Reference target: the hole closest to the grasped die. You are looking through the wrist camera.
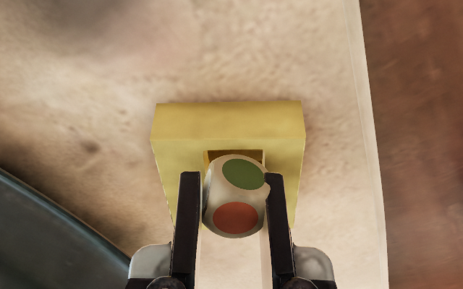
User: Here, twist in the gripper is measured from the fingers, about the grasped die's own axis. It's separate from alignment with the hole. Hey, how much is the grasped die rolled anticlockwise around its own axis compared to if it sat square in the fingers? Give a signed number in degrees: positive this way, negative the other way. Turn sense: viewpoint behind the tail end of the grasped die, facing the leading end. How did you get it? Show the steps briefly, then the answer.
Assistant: Across its leading end, its midline runs from (206, 169) to (260, 181)
Square in the fingers, that would run from (205, 175) to (262, 176)
So it's rolled about 14° clockwise
Answer: -14

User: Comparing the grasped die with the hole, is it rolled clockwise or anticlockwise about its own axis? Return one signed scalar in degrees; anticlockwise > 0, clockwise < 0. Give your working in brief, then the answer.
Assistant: Across its leading end, its midline runs from (206, 169) to (260, 181)
Matched to the hole, that would run from (206, 176) to (262, 174)
So it's rolled about 18° clockwise
Answer: -18

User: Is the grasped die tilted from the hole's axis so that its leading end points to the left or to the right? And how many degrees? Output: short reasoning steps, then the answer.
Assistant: Leading end at (234, 175)
20 mm back along its center line: (235, 215)
If it were straight, that would be at (233, 223)
The difference has a component of 1.4 px to the right
At about 3.02 px/mm, that's 1.4 / 3.02 = 0.5 mm
Its tail end leans asin(0.5 / 20) = 1° that way, so its leading end points to the left
Answer: Left, 1°

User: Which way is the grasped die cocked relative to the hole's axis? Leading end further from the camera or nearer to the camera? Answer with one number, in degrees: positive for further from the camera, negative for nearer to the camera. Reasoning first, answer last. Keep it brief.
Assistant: Leading end at (234, 175)
20 mm back along its center line: (235, 215)
If it were straight, that would be at (233, 223)
The difference has a component of 6.8 px nearer to the camera
At about 1.59 px/mm, that's 6.8 / 1.59 = 4.3 mm
Its tail end leans asin(4.3 / 20) = 12° that way, so its leading end points further from the camera
Answer: +12
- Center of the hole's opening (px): (234, 169)
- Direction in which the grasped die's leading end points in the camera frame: [-0.01, -0.59, 0.81]
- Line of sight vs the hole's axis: 52°
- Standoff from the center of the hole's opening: 3.1 mm
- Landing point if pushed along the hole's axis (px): (234, 169)
